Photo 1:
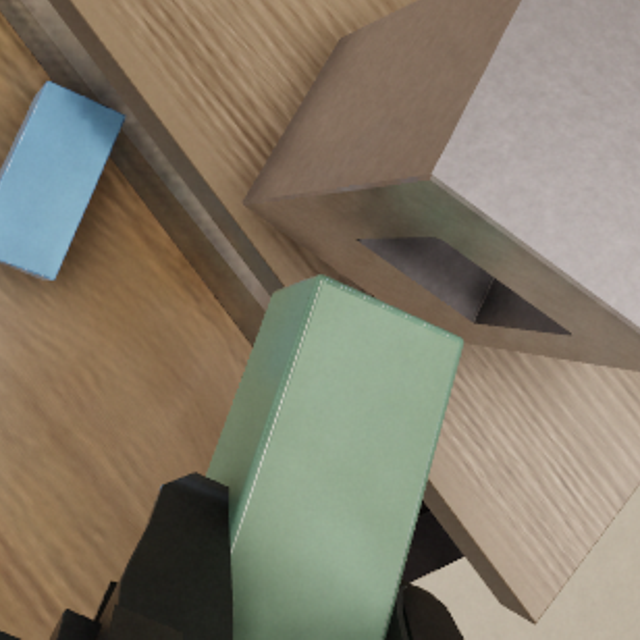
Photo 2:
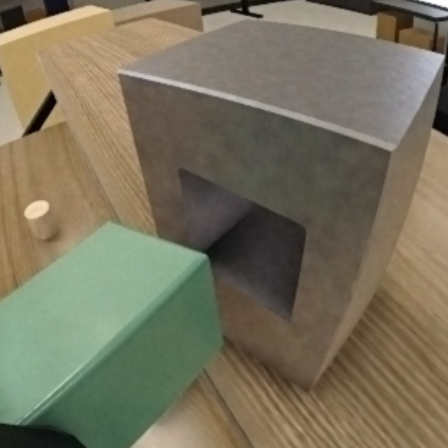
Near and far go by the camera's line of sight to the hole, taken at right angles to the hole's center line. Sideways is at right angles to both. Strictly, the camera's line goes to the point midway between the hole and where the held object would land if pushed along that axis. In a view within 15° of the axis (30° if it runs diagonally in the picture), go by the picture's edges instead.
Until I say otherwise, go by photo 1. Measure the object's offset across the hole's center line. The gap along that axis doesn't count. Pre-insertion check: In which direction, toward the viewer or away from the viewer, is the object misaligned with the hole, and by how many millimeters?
Away from the viewer, 2 mm
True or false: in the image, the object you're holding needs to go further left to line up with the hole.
False
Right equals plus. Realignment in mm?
13 mm
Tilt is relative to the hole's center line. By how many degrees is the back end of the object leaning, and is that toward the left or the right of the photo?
9.5°, toward the right.
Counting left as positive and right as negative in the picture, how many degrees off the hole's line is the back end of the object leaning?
-9.5°
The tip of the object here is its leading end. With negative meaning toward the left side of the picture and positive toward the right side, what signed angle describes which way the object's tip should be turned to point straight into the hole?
+9.5°
